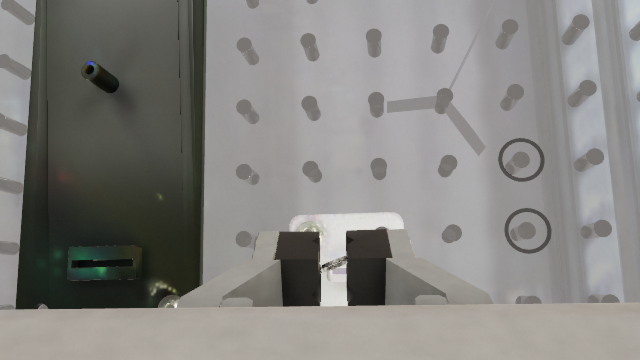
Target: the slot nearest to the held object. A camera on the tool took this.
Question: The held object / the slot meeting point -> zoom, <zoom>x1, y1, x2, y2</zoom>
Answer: <zoom>280, 200, 380, 300</zoom>
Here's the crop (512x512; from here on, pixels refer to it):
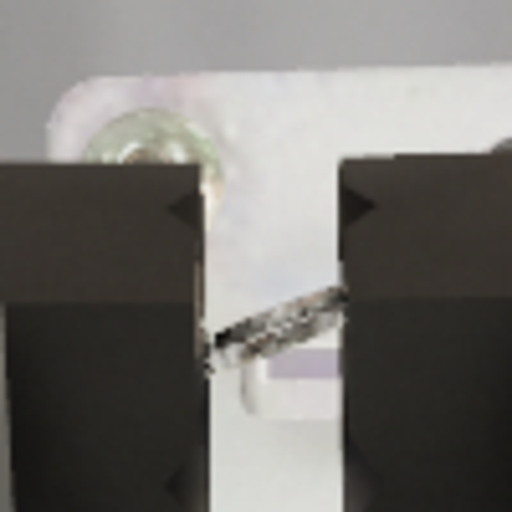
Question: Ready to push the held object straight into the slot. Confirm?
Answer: No. Tilt the held object's back end 5° to the left, pivoting on its leading end. Twist it 20° clockwise, as seen from its back end. Then push it straight in.
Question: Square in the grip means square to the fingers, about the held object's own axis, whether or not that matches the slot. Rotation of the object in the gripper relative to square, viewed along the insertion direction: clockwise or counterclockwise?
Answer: Counterclockwise
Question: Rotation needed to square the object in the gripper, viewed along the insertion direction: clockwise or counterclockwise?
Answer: Clockwise
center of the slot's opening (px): (333, 362)
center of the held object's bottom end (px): (276, 345)
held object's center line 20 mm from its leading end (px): (275, 330)
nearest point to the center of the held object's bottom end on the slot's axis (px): (284, 352)
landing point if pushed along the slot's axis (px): (325, 356)
